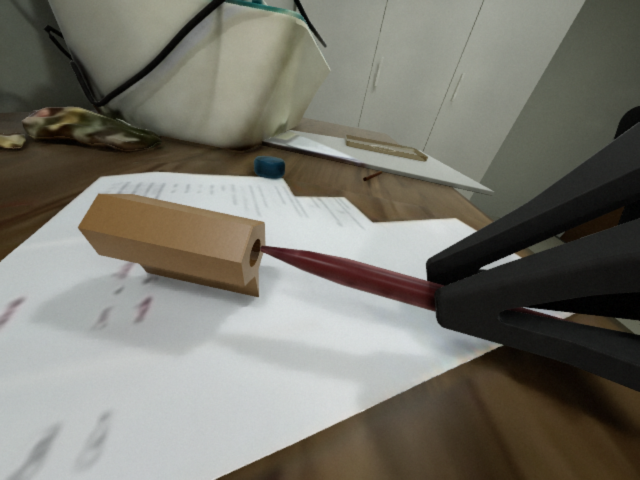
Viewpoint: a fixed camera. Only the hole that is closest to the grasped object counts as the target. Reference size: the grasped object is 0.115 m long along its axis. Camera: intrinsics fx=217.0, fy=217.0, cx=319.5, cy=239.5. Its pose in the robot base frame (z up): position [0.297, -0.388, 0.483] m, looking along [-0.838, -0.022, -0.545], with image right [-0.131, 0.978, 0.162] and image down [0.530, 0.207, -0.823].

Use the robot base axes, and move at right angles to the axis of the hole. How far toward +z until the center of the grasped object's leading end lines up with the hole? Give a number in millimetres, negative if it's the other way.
-4.4
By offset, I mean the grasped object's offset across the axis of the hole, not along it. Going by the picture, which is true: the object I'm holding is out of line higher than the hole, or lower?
higher
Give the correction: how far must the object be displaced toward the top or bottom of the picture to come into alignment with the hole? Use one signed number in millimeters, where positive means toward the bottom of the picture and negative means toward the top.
+2.0 mm
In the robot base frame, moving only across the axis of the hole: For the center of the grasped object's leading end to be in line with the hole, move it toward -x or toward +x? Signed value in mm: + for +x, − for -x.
-2.3
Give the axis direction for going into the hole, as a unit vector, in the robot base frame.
[0.00, -1.00, 0.00]
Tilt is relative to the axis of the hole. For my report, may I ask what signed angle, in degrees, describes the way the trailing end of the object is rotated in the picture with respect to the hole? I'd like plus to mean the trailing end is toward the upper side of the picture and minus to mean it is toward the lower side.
-4°
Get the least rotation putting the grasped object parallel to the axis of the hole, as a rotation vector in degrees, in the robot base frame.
[4, 0, 1]
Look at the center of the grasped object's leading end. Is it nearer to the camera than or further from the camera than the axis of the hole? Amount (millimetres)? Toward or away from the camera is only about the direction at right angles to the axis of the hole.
4.6 mm nearer
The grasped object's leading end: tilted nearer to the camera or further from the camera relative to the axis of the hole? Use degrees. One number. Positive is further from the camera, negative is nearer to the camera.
-1
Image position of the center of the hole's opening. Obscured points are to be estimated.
(255, 252)
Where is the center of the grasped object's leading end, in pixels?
(259, 247)
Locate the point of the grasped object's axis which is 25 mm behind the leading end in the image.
(331, 267)
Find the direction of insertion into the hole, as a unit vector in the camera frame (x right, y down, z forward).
[-0.98, -0.21, 0.02]
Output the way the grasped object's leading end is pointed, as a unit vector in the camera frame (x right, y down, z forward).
[-0.96, -0.27, 0.01]
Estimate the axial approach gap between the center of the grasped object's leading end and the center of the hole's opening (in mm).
2.5
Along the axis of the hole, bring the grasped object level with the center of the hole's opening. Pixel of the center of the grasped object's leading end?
(252, 246)
